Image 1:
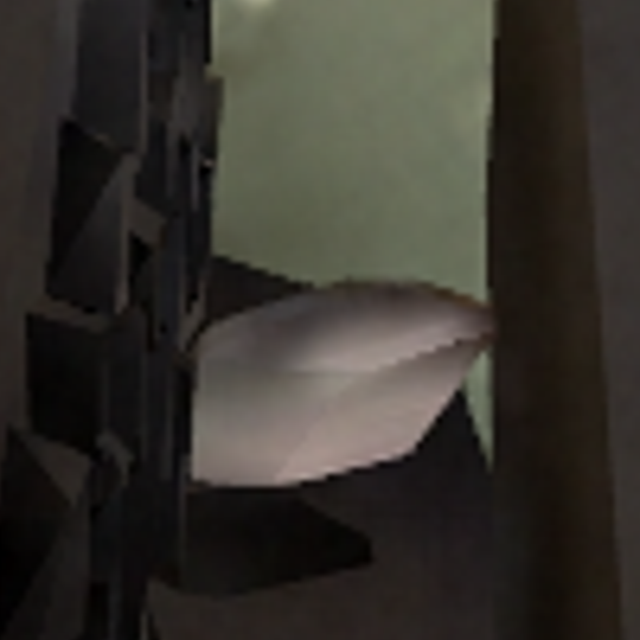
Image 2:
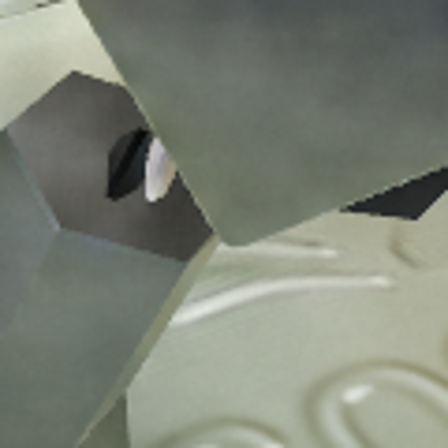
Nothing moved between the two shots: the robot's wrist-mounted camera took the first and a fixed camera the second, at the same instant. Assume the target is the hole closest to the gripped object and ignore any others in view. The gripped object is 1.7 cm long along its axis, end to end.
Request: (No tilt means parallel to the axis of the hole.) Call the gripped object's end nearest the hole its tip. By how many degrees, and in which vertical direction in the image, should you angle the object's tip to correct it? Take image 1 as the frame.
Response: 8.2° down
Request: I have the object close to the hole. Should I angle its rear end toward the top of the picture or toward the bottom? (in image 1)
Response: Top
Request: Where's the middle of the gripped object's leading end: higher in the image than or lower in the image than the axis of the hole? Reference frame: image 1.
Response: higher
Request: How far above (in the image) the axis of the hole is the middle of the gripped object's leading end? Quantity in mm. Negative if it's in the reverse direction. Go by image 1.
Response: 2.3
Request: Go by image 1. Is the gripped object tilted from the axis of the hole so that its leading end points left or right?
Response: right
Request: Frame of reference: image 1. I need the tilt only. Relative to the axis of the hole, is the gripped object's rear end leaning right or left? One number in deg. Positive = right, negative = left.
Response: -5.9
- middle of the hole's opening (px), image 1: [222, 542]
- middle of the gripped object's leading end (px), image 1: [271, 454]
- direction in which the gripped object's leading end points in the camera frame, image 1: [-0.16, 0.34, 0.93]
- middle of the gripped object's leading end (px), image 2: [155, 182]
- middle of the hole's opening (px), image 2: [127, 163]
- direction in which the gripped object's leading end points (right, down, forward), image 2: [-0.29, 0.74, 0.61]
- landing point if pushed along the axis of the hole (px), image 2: [152, 188]
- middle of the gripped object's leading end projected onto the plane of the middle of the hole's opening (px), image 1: [265, 462]
